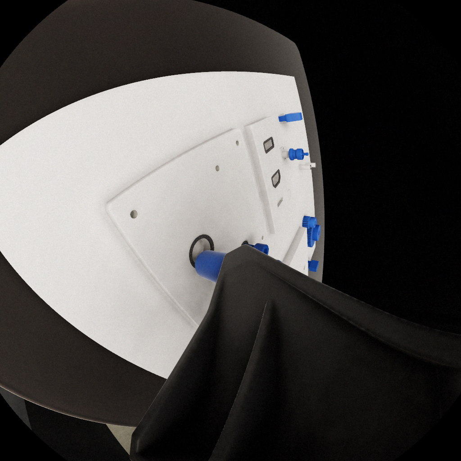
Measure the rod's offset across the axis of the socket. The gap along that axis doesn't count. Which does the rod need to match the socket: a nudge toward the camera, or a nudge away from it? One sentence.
It needs a nudge away from the camera.
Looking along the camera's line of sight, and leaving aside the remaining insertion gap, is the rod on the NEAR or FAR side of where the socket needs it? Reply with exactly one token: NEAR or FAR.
NEAR
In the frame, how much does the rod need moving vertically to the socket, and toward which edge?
6 mm, toward the top edge
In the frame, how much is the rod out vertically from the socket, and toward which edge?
6 mm, toward the bottom edge
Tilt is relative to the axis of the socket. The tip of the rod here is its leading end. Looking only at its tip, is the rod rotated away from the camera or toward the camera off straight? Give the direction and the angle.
Away from the camera, 20.0°
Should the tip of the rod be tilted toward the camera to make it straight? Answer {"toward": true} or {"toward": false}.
{"toward": true}
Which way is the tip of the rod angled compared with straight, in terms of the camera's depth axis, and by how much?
Away from the camera, 20.0°
